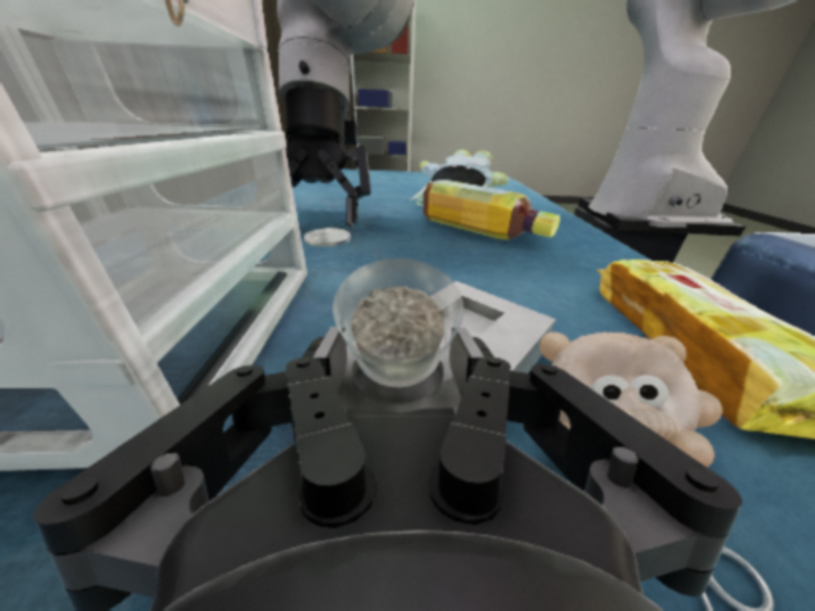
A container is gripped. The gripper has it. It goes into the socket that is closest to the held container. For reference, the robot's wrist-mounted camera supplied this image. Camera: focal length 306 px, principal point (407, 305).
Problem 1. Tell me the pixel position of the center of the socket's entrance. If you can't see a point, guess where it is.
(398, 367)
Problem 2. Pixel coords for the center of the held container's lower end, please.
(398, 348)
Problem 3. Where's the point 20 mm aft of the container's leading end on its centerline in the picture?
(398, 327)
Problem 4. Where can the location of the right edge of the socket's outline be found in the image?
(443, 367)
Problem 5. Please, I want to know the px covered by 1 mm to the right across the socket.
1.8
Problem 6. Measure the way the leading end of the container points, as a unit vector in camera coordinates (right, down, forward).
[-0.03, 0.63, 0.77]
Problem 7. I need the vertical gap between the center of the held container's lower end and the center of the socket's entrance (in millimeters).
8.3
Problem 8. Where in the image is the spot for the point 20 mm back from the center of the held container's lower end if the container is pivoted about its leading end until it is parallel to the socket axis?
(398, 318)
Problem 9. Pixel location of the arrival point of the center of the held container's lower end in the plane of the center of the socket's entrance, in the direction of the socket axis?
(397, 359)
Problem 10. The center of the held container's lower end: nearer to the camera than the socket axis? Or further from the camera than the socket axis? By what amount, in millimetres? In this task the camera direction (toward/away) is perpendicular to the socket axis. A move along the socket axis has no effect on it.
6.2 mm further
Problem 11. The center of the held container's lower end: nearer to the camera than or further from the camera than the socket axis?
further
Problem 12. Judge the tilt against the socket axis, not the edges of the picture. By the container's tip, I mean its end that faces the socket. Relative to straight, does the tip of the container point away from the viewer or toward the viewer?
away
